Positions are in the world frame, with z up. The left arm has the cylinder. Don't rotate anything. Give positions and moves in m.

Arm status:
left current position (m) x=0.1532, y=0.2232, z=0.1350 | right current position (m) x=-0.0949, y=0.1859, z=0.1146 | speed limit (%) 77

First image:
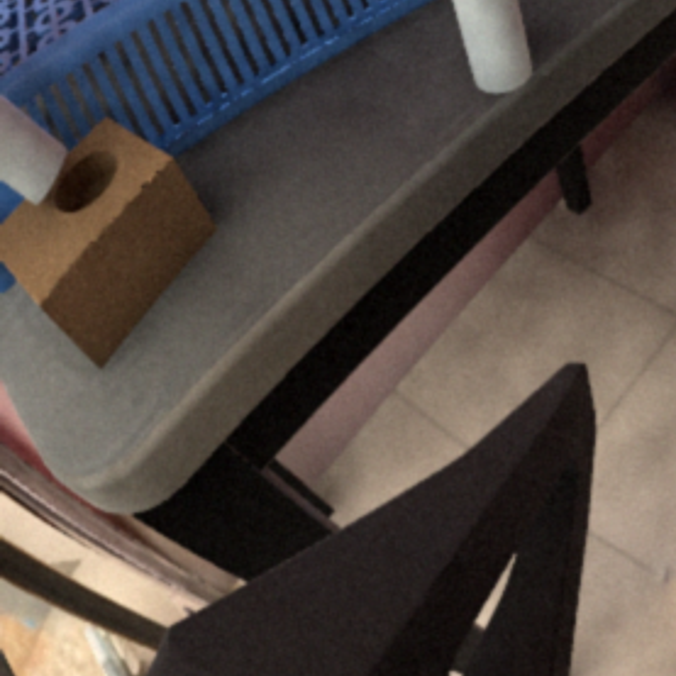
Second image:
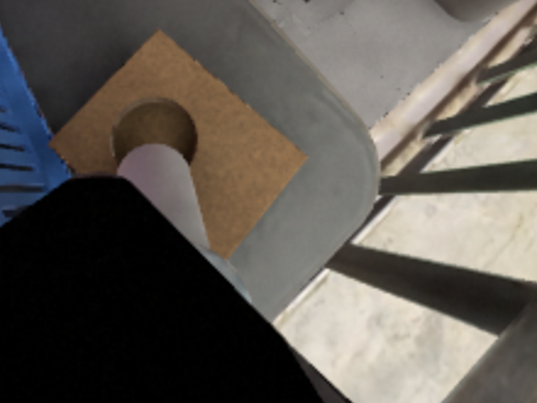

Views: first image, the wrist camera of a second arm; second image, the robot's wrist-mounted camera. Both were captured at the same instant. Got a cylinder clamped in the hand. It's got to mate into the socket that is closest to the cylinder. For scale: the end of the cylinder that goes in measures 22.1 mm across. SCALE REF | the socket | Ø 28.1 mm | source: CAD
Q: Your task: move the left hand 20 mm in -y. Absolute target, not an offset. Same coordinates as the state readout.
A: x=0.1532, y=0.2032, z=0.1350
